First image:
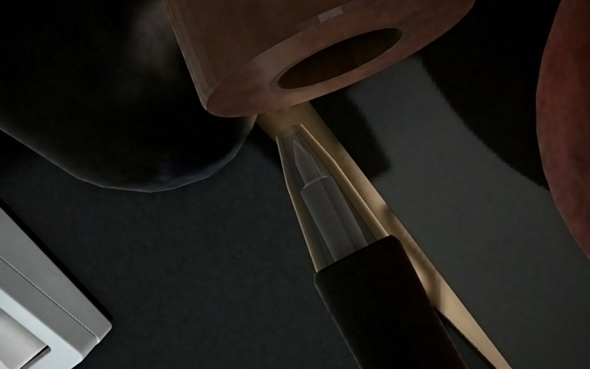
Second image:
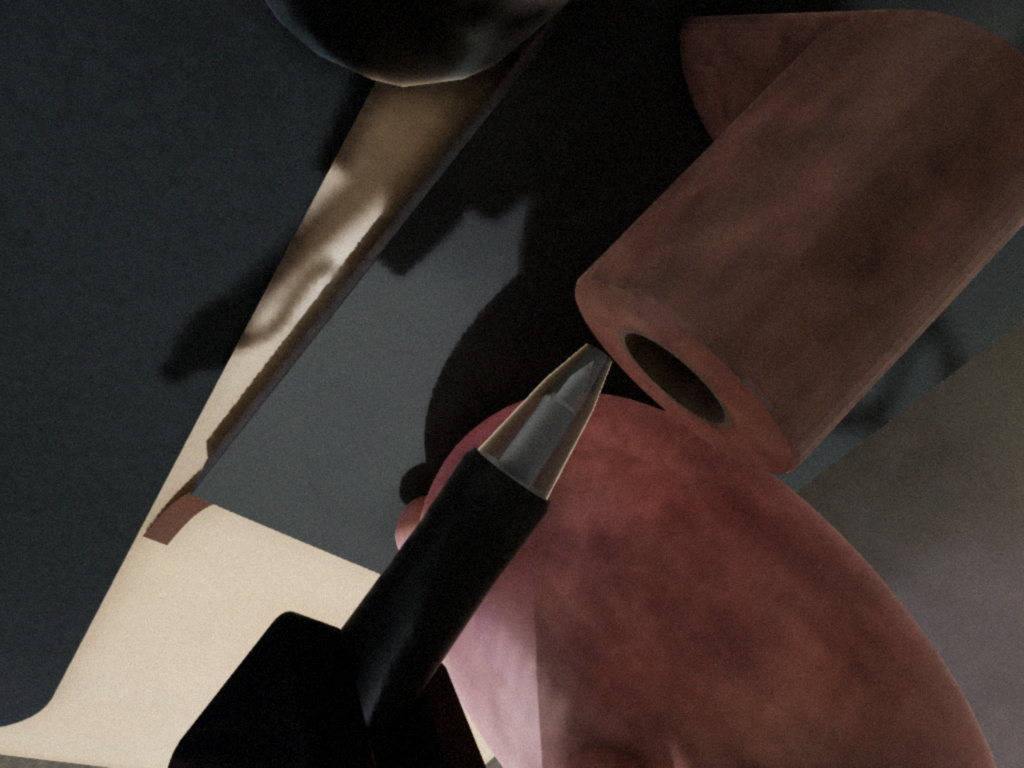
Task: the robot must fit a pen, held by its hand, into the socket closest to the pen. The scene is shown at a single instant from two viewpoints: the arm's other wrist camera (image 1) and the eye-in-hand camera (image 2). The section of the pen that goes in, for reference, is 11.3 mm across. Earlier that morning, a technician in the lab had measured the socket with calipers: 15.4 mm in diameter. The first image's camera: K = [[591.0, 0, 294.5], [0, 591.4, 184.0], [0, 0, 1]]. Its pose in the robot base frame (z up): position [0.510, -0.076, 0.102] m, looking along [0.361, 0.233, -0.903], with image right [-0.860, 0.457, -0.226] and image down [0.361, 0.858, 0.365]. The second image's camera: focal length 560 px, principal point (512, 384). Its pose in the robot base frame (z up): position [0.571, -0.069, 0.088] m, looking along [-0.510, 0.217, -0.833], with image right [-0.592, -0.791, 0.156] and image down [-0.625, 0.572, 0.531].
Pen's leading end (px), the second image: (598, 352)
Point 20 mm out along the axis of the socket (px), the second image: (558, 497)
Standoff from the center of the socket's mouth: 4.9 mm
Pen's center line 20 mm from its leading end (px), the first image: (364, 278)
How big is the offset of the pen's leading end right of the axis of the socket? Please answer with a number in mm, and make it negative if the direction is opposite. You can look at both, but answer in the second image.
-8.3
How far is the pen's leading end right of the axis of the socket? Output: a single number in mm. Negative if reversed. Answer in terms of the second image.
-8.3
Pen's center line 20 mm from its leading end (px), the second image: (496, 496)
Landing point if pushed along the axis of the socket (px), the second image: (628, 323)
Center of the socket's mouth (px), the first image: (339, 60)
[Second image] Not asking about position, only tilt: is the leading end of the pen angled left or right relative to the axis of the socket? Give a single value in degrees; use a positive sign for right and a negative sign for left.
-8.6
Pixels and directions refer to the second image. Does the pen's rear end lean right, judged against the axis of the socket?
Yes
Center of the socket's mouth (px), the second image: (672, 378)
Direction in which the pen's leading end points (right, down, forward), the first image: [-0.44, -0.88, 0.18]
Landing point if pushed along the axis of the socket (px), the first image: (274, 95)
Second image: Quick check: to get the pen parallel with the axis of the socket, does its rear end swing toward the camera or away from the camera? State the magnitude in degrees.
Toward, 1.4°
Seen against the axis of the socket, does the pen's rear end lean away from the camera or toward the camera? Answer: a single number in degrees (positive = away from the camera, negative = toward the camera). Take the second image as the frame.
1.4
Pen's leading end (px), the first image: (289, 131)
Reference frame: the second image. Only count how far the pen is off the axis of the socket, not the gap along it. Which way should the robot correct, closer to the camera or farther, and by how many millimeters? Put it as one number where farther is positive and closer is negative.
+4.9 mm
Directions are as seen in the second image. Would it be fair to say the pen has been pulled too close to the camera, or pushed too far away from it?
pulled
